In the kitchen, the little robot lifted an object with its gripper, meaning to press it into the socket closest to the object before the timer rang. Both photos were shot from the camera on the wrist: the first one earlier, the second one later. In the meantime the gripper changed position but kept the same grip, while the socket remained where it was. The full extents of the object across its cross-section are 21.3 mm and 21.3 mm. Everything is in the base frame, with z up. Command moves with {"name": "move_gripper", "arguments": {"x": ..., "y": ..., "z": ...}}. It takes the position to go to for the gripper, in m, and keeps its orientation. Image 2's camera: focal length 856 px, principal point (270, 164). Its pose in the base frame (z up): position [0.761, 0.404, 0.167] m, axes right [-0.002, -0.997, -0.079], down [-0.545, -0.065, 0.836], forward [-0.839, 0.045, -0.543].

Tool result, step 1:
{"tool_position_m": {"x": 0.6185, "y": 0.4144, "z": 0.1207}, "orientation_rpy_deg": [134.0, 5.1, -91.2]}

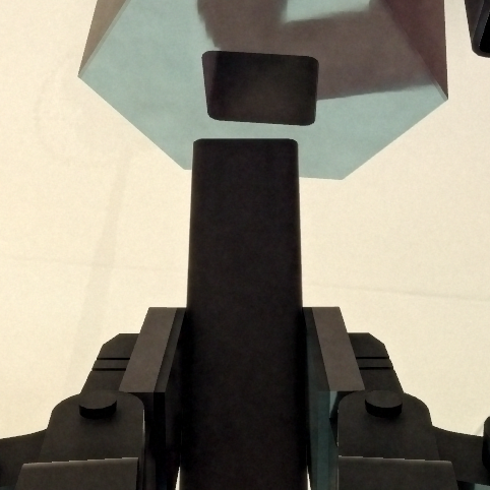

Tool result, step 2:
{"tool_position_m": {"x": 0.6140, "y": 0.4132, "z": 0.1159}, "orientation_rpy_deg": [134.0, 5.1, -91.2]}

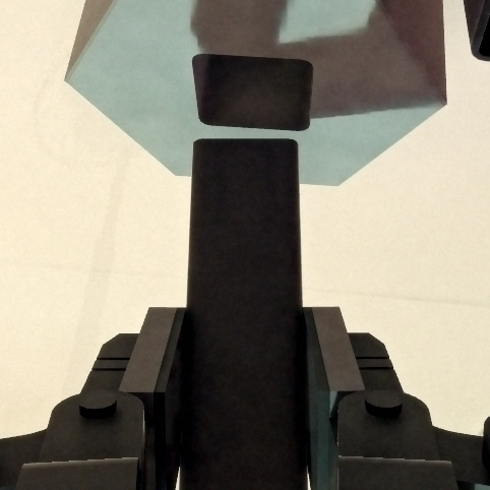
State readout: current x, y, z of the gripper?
{"x": 0.6140, "y": 0.4132, "z": 0.1159}

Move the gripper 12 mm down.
{"name": "move_gripper", "arguments": {"x": 0.6140, "y": 0.4132, "z": 0.1039}}

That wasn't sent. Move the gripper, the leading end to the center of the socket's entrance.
{"name": "move_gripper", "arguments": {"x": 0.6141, "y": 0.4132, "z": 0.0976}}
